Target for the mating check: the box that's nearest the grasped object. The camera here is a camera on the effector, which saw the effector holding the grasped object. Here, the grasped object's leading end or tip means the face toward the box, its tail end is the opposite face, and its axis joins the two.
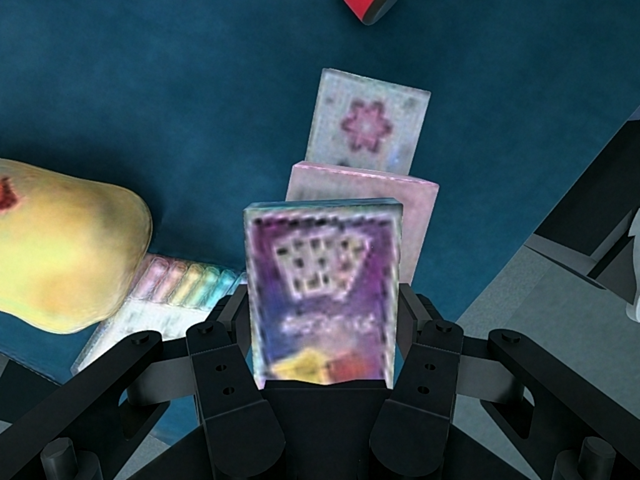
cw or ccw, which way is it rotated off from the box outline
ccw
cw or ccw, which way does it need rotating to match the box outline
cw
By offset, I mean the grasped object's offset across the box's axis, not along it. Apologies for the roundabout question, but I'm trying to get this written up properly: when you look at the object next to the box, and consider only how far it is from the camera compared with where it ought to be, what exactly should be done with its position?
Move it closer to the camera
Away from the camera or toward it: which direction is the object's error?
Away from the camera.
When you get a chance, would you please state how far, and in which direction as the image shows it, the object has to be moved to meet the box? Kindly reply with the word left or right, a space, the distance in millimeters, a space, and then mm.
right 8 mm
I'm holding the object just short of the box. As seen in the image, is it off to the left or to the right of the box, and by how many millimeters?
To the left, 8 mm
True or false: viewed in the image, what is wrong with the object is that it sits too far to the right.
False
